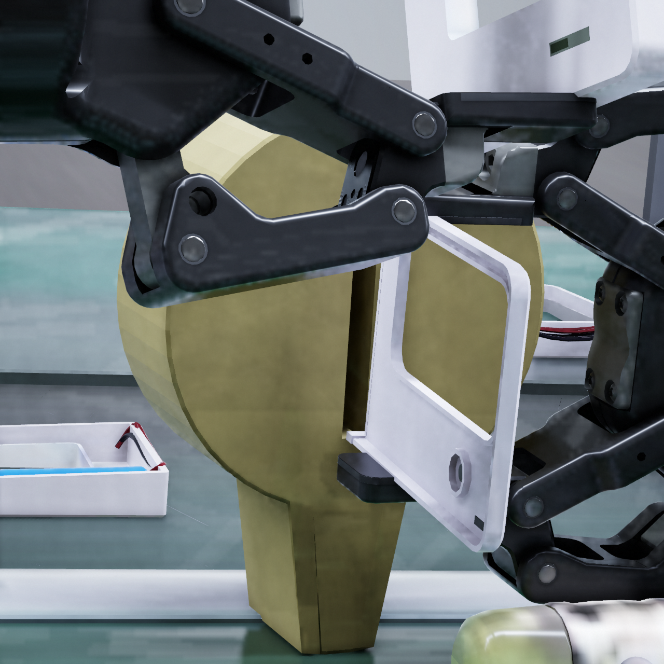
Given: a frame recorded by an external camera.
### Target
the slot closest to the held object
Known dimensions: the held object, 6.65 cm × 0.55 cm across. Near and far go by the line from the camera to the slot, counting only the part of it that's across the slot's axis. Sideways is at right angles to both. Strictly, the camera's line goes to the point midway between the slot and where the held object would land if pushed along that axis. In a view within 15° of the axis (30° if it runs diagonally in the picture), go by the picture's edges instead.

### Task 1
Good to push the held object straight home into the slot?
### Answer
No. Swing the held object's rear end 3 degrees toward the top of the picture and 5 degrees away from the viewer, pivoting on its leading end. Then slide it straight in.
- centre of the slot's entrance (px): x=361, y=311
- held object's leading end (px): x=367, y=314
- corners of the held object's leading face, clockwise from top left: x=370, y=186, x=389, y=187, x=364, y=439, x=346, y=439
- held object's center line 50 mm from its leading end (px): x=433, y=362
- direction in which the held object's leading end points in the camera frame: [-0.30, -0.24, 0.92]
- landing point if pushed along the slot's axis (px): x=362, y=311
